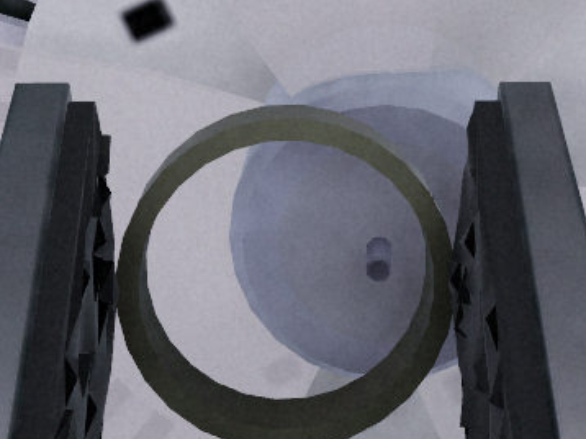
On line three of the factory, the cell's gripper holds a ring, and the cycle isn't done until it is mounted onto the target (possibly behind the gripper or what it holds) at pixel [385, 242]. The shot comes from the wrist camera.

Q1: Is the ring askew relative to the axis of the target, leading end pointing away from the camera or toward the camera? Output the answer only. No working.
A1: Away

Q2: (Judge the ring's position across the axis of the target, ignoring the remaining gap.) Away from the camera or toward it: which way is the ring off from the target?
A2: toward

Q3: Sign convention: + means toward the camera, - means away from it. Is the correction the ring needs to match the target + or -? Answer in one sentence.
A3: The correction is -.

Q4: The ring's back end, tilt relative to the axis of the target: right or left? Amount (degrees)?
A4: Right, 3.3 deg

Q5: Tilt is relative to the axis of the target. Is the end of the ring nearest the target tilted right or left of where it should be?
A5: left

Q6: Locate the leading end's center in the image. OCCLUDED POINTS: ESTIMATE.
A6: (287, 263)

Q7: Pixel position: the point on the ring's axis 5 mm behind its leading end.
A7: (287, 278)

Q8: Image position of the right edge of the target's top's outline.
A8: (536, 255)

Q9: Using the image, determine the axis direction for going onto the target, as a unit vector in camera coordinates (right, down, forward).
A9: [-0.01, -0.20, 0.98]

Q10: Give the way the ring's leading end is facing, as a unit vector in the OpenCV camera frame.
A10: [-0.08, -0.09, 0.99]

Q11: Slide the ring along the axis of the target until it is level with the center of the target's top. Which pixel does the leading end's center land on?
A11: (294, 222)

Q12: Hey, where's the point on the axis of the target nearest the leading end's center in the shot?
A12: (385, 285)
